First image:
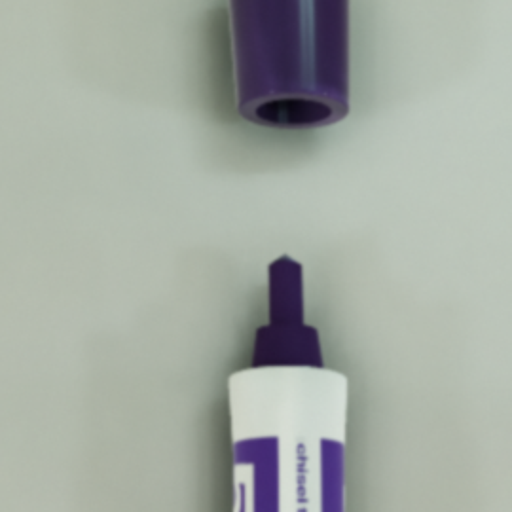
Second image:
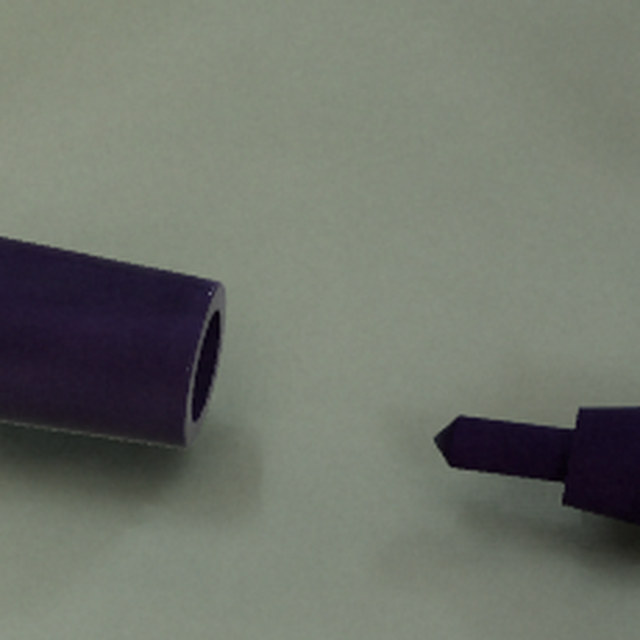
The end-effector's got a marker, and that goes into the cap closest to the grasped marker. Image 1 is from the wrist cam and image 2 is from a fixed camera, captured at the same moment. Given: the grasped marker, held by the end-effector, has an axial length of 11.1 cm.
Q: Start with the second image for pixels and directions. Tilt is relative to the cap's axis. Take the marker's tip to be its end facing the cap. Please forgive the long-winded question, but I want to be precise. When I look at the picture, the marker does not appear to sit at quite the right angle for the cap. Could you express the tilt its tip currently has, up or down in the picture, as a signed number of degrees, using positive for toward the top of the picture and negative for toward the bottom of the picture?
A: -3°
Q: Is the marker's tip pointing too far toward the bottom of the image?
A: Yes
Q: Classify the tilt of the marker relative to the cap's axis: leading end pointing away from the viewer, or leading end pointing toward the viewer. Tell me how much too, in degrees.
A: away, 2°
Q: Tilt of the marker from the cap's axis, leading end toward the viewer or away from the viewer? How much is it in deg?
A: away, 2°
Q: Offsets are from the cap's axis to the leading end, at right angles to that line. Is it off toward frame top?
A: No
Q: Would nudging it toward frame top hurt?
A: No
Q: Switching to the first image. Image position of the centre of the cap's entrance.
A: (293, 111)
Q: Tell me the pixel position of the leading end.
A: (284, 253)
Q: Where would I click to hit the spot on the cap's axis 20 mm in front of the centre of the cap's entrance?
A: (297, 237)
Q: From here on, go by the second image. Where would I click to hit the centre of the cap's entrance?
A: (206, 366)
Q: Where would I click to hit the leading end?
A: (432, 438)
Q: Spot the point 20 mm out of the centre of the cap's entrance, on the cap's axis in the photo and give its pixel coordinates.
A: (418, 403)
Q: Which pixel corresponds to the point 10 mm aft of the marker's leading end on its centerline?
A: (546, 453)
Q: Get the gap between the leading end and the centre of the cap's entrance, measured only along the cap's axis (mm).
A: 21.9 mm
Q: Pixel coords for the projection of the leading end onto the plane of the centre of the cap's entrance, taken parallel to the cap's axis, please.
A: (200, 396)
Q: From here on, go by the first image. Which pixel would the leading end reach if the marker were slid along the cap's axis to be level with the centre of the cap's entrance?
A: (281, 117)
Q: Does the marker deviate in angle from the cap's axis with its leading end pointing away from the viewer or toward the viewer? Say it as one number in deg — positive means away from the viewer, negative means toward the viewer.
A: 4
